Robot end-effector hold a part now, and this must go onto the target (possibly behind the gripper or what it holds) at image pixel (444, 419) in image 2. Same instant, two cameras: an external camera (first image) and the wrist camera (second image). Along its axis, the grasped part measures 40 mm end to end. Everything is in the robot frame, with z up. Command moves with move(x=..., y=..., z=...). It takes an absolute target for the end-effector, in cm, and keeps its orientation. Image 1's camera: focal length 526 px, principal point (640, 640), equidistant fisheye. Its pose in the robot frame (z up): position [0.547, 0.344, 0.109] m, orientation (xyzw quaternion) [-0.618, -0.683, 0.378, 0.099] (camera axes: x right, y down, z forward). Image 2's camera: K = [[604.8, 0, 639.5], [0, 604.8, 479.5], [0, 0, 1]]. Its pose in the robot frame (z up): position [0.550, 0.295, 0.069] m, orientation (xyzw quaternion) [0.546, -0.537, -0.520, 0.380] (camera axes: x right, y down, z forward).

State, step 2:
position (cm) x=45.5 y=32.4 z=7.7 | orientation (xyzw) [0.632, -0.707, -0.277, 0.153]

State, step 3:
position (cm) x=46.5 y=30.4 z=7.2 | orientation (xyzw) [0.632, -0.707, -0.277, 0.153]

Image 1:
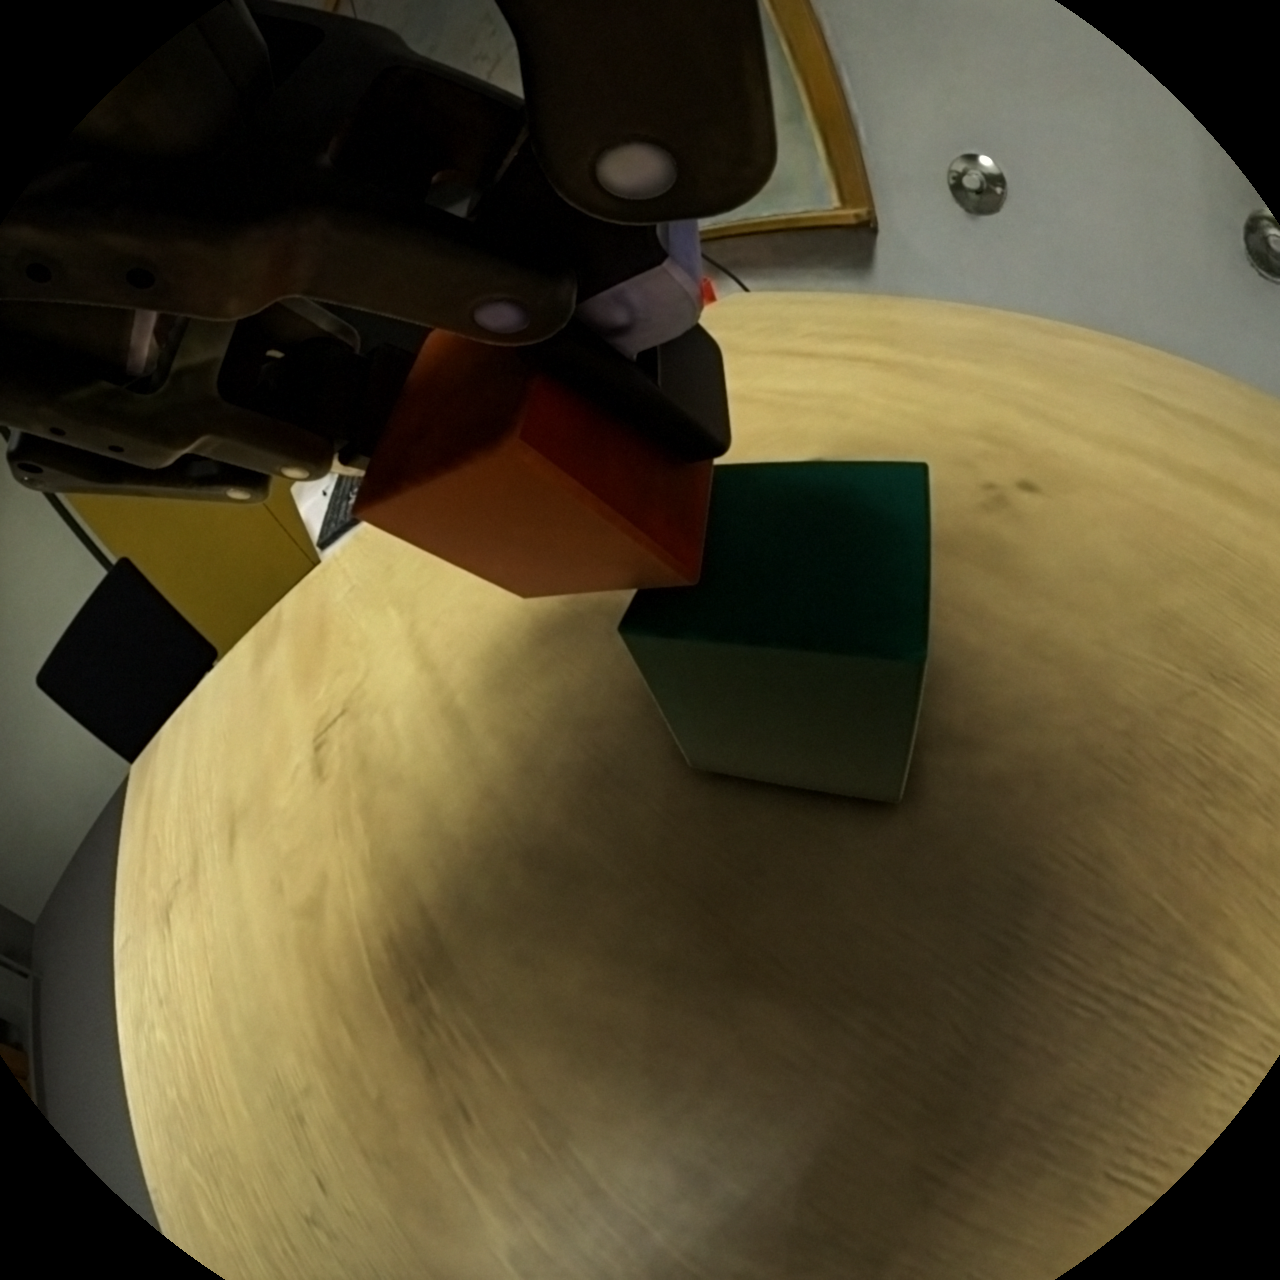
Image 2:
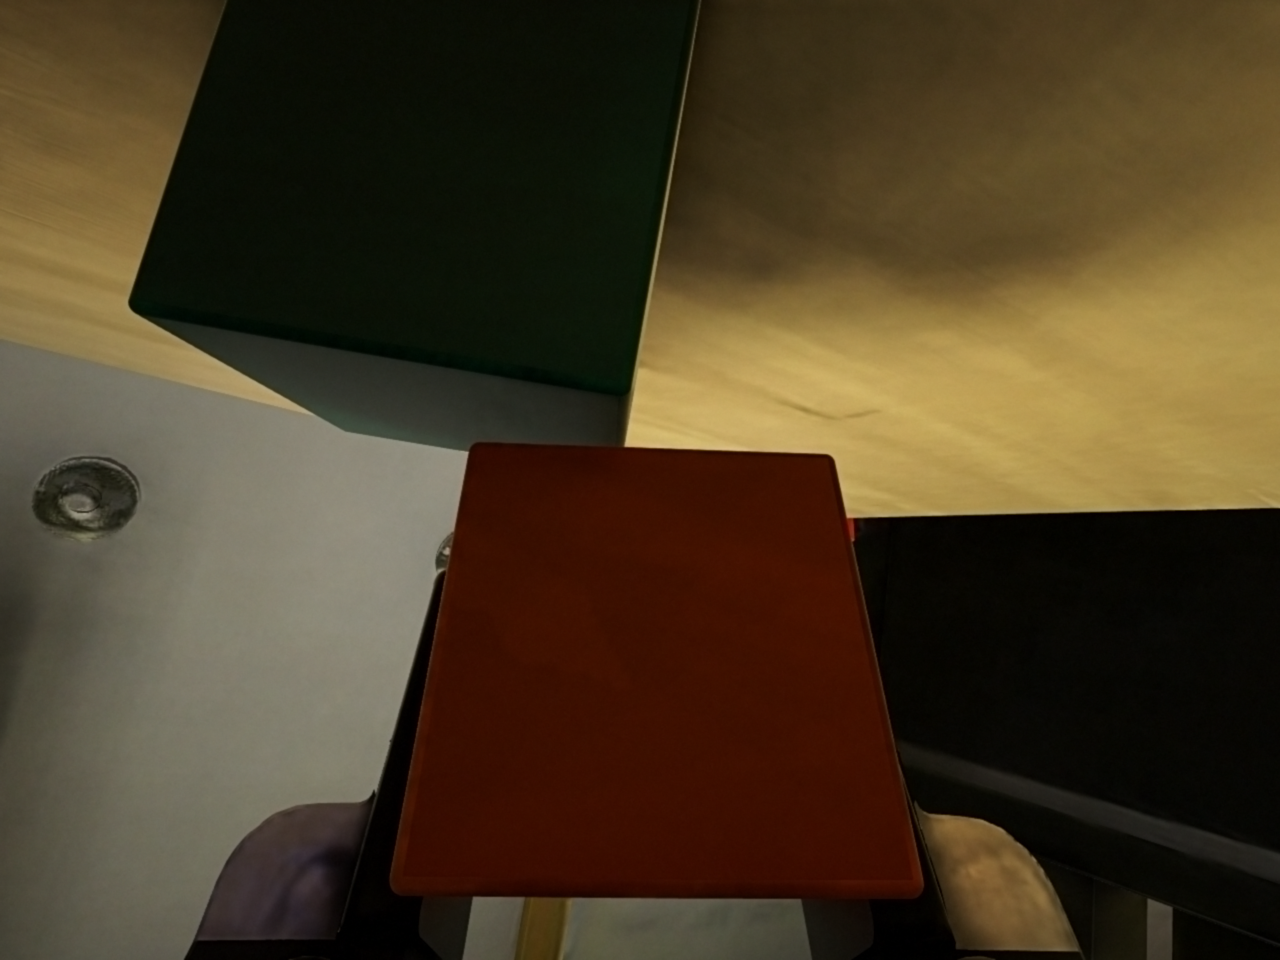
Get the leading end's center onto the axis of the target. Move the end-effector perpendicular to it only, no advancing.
move(x=46.8, y=33.4, z=7.2)
